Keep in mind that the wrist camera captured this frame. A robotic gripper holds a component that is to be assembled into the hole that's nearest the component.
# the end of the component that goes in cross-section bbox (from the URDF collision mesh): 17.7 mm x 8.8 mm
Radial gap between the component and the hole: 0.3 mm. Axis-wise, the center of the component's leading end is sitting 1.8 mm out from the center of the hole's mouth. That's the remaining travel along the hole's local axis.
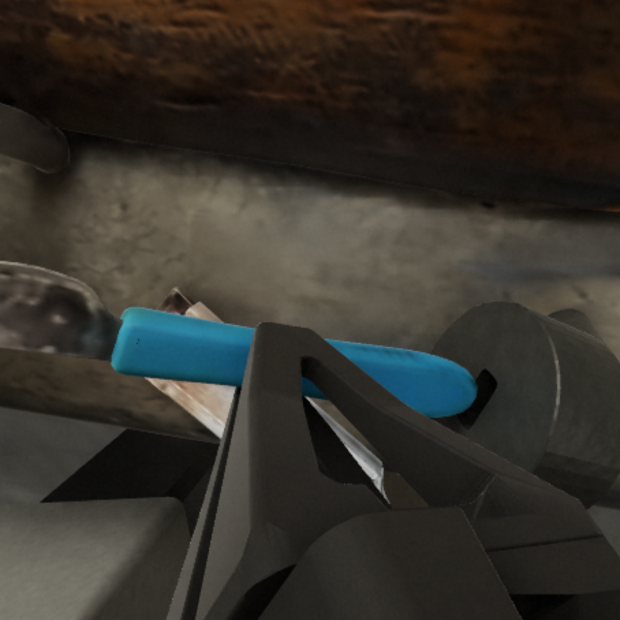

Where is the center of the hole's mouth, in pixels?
(476, 399)

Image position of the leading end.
(469, 392)

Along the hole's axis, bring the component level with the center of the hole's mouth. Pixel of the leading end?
(474, 393)

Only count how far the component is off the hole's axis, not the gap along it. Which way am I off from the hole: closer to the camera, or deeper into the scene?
Deeper into the scene.

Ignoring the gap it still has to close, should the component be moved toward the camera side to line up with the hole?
Yes

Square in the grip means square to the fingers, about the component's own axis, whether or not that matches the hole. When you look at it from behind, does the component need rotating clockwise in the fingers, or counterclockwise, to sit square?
clockwise

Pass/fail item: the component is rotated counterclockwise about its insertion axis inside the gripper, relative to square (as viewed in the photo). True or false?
True

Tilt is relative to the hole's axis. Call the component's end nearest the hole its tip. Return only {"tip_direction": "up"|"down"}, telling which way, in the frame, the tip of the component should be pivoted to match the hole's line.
{"tip_direction": "down"}

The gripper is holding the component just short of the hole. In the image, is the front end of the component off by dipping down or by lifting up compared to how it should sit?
up

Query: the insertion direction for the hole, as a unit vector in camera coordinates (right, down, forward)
[0.77, 0.31, 0.56]

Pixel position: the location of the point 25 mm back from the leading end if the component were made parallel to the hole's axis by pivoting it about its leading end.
(405, 373)

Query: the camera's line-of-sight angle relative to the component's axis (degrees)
48

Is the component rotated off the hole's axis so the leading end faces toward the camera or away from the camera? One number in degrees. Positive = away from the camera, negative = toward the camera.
+2

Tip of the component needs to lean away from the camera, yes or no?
No

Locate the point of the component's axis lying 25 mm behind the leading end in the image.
(404, 382)
